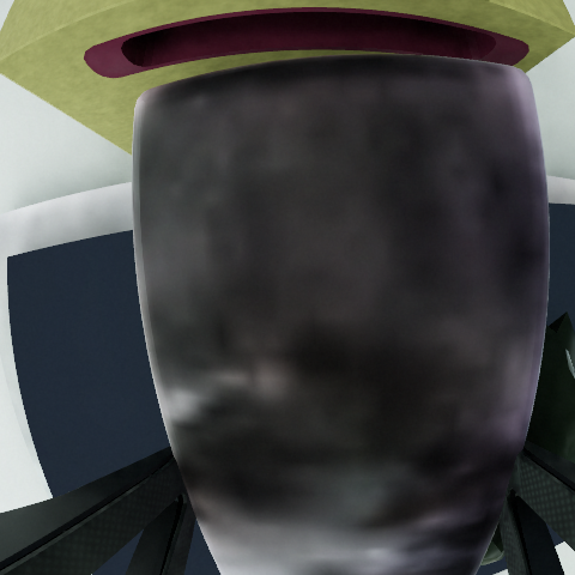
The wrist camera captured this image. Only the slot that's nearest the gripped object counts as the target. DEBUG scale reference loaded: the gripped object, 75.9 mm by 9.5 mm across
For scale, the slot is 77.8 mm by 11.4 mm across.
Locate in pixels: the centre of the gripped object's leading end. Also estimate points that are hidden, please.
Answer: (328, 60)
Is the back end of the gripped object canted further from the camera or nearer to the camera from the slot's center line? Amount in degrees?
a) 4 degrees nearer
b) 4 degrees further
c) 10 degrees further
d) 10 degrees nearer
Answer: b
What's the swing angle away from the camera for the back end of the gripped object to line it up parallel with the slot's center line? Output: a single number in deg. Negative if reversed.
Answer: -4
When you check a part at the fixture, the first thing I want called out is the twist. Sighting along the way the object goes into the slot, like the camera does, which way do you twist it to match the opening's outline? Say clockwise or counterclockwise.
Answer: clockwise
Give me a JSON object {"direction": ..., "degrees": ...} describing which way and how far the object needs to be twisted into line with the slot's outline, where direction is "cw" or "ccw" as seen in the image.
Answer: {"direction": "cw", "degrees": 9}
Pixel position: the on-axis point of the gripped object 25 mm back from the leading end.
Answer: (336, 192)
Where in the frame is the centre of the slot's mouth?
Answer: (314, 30)
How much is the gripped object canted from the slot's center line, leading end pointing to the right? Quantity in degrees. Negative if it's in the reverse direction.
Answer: 1
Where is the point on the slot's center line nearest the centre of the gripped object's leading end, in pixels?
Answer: (317, 66)
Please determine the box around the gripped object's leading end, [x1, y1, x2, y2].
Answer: [135, 63, 526, 101]
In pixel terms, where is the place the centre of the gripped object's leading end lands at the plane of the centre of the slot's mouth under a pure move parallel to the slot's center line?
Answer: (324, 23)
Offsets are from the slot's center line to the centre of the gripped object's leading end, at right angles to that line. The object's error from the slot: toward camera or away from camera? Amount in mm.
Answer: Toward camera, 1.8 mm.
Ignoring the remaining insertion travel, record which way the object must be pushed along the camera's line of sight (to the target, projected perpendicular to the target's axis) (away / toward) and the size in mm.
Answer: Away, 1.8 mm
